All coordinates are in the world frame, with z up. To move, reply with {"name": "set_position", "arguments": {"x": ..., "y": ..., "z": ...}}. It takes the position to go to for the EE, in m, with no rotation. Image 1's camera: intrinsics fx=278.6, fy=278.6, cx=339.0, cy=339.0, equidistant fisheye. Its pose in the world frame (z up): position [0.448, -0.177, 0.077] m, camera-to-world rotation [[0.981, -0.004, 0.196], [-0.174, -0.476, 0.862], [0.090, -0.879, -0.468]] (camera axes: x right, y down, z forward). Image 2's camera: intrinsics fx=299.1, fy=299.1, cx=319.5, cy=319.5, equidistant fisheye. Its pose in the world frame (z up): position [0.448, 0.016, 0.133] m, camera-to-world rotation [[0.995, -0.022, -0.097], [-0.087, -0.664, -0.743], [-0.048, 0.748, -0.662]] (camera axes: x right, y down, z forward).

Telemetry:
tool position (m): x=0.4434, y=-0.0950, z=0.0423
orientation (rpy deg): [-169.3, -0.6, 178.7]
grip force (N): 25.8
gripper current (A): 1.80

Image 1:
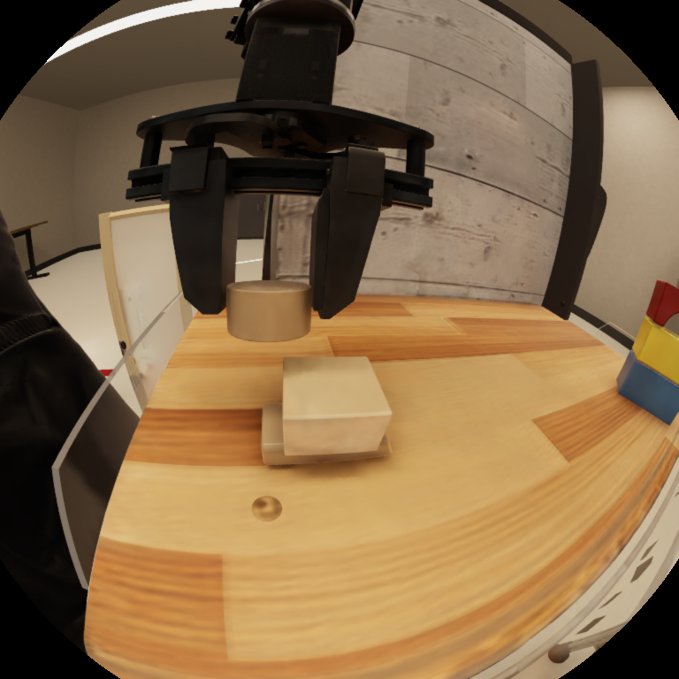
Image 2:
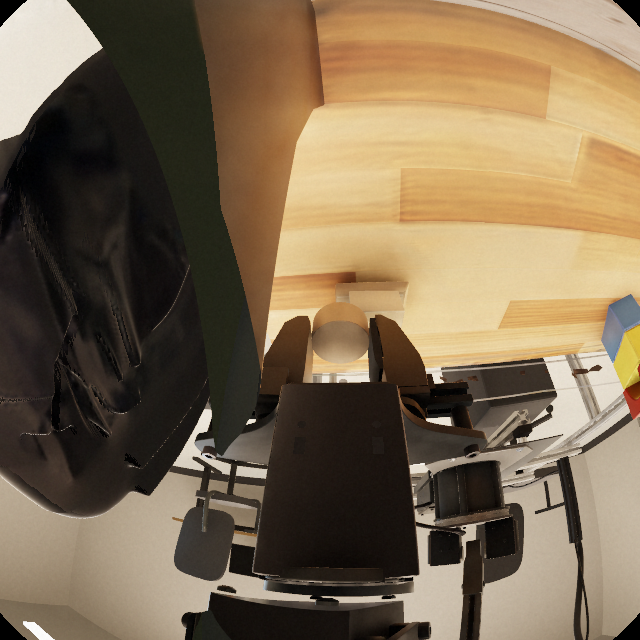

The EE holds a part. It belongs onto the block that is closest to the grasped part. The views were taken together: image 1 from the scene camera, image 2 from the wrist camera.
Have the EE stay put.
{"name": "set_position", "arguments": {"x": 0.4434, "y": -0.0950, "z": 0.0423}}
